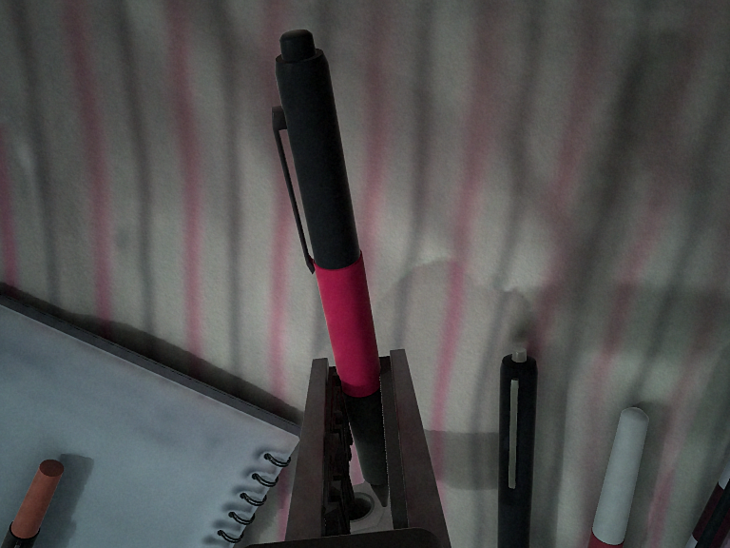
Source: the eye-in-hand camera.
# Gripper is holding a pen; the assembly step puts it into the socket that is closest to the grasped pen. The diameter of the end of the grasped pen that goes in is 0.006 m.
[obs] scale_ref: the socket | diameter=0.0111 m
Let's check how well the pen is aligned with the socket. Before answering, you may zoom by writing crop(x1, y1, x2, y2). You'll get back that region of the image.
crop(290, 388, 450, 548)
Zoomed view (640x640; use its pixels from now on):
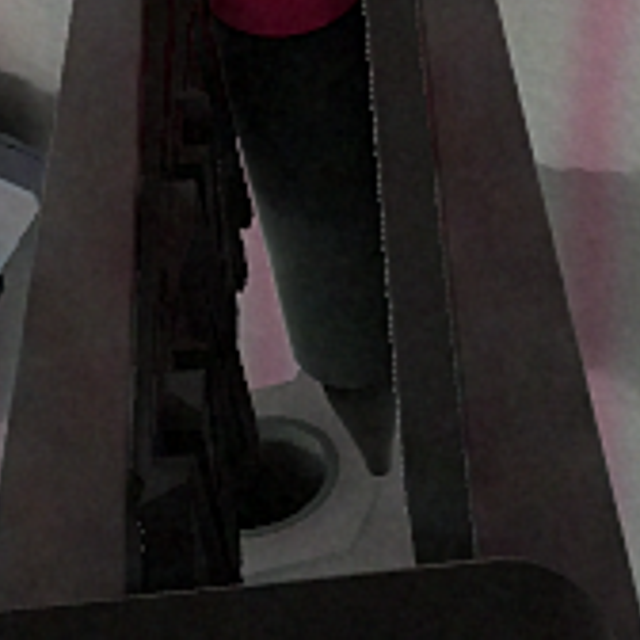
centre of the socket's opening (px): (255, 475)
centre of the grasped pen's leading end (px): (379, 464)
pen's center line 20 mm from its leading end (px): (348, 299)
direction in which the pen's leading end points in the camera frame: [0.13, 0.80, 0.58]
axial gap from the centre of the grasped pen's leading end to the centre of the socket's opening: 1 mm
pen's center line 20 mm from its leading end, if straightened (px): (334, 244)
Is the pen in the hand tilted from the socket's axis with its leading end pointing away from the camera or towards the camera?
away
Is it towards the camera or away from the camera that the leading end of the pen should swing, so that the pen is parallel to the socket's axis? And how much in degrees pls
16 degrees towards
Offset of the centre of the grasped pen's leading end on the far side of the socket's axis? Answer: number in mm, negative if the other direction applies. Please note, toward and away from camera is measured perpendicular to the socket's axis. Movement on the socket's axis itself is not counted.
-3
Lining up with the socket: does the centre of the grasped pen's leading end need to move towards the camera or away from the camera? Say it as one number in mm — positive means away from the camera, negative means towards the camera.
3
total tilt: 16 degrees
